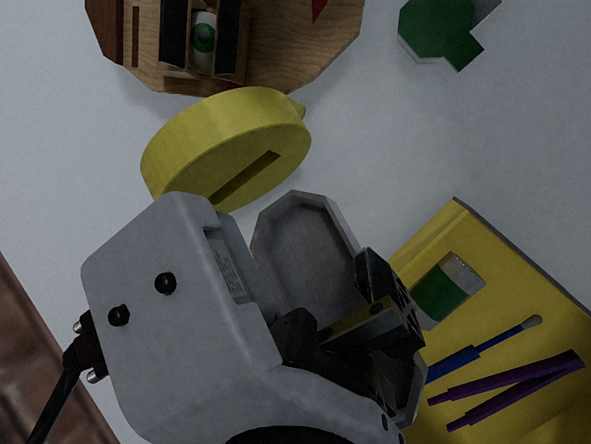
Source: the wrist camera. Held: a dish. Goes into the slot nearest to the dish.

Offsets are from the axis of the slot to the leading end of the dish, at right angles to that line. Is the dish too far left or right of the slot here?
right
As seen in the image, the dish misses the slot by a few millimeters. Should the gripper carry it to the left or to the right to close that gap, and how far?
To the left, 16 mm
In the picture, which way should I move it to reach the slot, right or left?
left
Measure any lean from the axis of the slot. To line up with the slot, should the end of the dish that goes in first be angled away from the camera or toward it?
toward
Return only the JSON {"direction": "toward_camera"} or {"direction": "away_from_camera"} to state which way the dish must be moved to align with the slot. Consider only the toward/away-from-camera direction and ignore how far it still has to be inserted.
{"direction": "away_from_camera"}
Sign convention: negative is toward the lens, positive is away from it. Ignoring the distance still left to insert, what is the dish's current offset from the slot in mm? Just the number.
-4
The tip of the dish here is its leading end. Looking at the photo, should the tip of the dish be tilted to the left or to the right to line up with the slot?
To the left.
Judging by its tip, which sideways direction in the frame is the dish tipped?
Right
